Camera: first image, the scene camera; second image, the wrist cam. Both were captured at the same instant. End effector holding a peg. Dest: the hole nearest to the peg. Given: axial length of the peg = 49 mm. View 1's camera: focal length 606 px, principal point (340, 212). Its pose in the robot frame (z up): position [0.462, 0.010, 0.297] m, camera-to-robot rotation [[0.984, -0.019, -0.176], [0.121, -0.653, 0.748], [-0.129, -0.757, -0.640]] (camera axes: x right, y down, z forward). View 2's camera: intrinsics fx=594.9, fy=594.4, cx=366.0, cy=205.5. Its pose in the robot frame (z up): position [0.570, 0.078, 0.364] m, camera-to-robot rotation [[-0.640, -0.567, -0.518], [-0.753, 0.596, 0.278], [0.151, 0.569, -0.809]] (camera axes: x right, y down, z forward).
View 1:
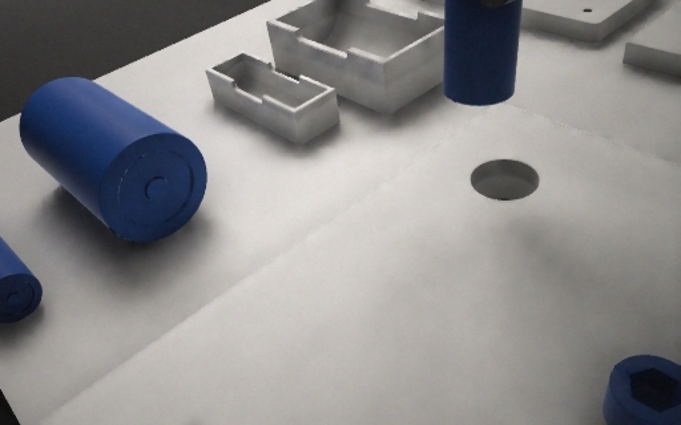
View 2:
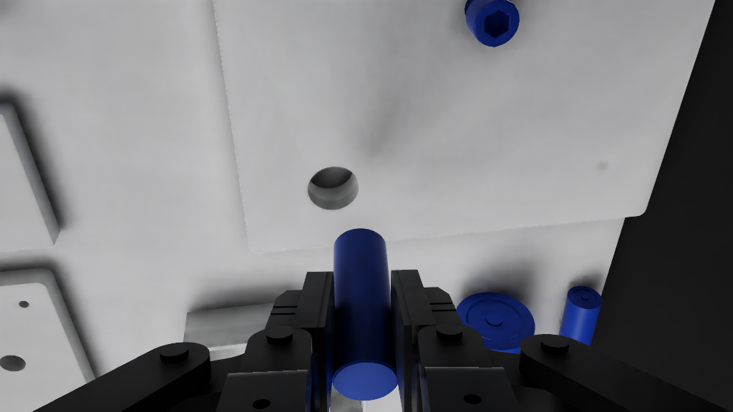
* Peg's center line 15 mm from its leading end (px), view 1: (481, 28)
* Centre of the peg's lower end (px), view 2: (359, 247)
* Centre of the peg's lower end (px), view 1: (478, 92)
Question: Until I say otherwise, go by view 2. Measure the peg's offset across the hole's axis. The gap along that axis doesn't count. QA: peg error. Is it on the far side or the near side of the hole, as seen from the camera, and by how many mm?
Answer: Far side, 5.7 mm
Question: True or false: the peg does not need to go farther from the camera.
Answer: True
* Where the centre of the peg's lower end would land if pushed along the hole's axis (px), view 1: (476, 181)
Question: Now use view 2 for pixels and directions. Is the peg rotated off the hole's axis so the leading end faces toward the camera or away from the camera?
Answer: Toward
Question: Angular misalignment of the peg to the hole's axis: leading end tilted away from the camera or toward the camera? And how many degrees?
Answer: Toward, 1.7 degrees
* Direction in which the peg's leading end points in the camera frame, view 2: [-0.04, -0.61, 0.79]
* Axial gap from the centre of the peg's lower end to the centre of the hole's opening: 26.2 mm
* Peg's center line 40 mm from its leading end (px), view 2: (364, 352)
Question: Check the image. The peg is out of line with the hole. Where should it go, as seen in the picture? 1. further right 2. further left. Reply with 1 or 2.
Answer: 2
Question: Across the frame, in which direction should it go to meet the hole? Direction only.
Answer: left
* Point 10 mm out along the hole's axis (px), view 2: (337, 205)
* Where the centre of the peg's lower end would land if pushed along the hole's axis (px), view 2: (349, 199)
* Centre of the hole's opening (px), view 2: (333, 188)
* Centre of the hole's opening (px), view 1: (504, 178)
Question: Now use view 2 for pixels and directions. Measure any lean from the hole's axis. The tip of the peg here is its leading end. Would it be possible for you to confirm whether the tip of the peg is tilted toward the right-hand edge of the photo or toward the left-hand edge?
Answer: It is tilted toward the right-hand edge.
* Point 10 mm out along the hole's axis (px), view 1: (506, 147)
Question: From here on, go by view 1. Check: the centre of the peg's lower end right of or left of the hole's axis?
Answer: Left
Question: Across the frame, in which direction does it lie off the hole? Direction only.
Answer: left
